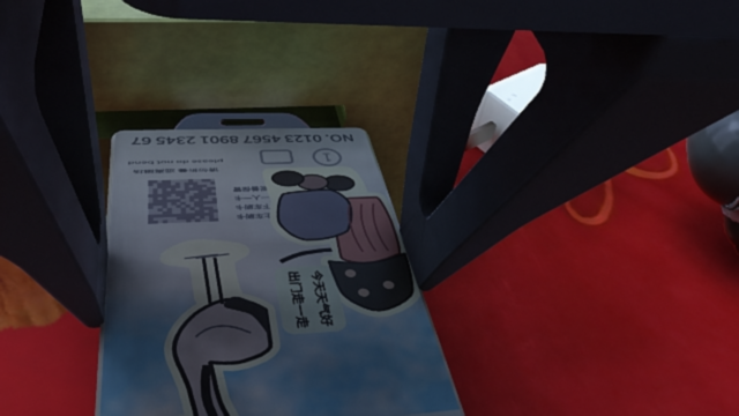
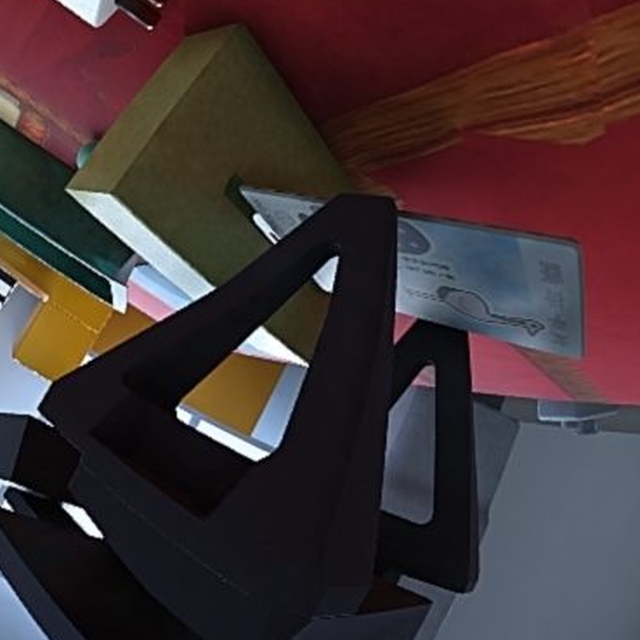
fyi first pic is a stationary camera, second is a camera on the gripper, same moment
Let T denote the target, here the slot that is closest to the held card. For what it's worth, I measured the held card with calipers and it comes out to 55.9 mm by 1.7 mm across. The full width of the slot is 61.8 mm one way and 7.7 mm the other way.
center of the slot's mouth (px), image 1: (215,121)
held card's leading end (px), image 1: (241,114)
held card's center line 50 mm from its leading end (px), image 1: (264,271)
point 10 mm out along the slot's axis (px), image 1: (218,150)
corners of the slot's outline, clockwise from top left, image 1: (70,112), (347,105), (344,130), (74,139)
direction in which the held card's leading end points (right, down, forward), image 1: [-0.20, -0.66, 0.72]
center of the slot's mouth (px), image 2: (281,241)
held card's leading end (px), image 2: (270,238)
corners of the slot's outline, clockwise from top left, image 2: (234,170), (328,279), (319,296), (221,191)
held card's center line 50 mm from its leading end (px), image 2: (409,272)
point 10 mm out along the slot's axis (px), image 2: (305,244)
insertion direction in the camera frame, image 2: [-0.77, -0.07, 0.64]
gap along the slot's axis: 1.1 mm
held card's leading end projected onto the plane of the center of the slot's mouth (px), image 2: (268,238)
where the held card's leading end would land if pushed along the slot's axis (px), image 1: (240,111)
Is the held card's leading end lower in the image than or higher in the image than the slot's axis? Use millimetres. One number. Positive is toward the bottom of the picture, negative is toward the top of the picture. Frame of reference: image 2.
-0.2
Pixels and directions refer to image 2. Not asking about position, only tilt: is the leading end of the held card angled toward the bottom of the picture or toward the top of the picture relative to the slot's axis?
up
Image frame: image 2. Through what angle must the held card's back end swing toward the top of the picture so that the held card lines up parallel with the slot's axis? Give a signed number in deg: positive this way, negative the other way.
4
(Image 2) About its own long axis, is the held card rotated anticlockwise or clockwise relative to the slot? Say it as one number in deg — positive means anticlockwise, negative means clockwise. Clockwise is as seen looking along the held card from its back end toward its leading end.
-1
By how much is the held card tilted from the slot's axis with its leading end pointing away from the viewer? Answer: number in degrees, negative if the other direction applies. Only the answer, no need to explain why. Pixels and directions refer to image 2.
1
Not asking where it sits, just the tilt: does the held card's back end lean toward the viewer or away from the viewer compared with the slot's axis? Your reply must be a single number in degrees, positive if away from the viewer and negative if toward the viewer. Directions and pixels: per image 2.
-1
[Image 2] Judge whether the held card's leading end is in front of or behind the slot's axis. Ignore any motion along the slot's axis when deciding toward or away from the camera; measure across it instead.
in front
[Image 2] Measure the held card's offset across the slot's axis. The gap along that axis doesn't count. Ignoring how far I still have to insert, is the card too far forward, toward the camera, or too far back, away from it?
It's too far forward.
